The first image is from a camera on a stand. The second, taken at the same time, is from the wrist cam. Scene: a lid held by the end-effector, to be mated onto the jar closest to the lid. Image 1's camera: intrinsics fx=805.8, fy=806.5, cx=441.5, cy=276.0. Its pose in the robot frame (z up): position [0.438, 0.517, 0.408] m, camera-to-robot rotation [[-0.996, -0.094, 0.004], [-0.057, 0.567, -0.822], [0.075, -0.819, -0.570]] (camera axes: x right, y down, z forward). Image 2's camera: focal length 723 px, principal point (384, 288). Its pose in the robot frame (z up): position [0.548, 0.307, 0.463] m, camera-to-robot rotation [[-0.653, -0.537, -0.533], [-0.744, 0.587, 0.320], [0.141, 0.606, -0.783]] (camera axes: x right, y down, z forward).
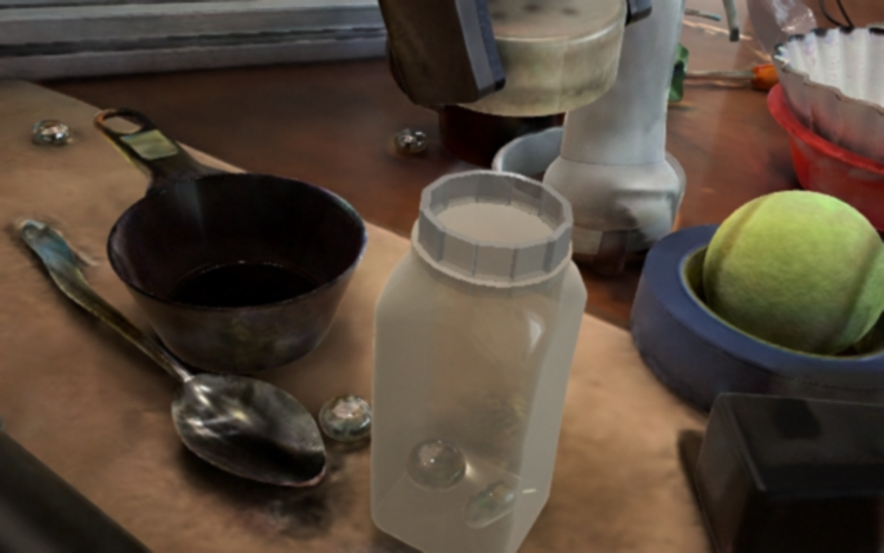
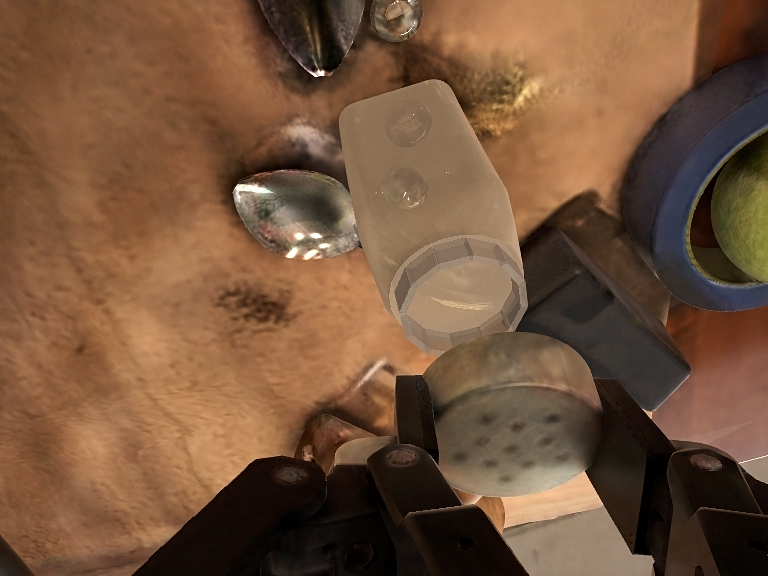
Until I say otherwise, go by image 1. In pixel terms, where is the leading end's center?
(517, 68)
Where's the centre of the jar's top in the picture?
(496, 205)
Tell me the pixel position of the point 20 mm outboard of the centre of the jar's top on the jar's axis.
(507, 124)
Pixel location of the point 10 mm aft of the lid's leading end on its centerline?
(520, 22)
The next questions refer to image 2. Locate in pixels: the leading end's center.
(502, 392)
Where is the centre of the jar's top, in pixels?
(464, 309)
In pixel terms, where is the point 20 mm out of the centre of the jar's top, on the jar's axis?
(482, 360)
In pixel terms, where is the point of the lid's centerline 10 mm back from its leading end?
(508, 425)
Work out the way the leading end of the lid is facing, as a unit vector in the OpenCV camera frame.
[-0.01, -0.63, 0.78]
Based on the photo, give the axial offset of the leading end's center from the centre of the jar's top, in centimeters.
3.16
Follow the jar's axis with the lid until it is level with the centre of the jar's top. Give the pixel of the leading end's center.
(470, 307)
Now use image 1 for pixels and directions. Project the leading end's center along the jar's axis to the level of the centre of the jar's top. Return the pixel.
(499, 202)
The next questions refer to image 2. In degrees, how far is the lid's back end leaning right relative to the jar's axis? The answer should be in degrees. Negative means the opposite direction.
-7
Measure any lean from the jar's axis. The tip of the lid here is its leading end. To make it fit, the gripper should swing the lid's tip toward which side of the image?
Left
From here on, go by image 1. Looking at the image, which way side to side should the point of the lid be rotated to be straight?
Left
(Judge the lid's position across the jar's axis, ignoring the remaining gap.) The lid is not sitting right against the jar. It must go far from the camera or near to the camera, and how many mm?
Near to the camera, by 1.7 mm.
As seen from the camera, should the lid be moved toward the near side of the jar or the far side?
near
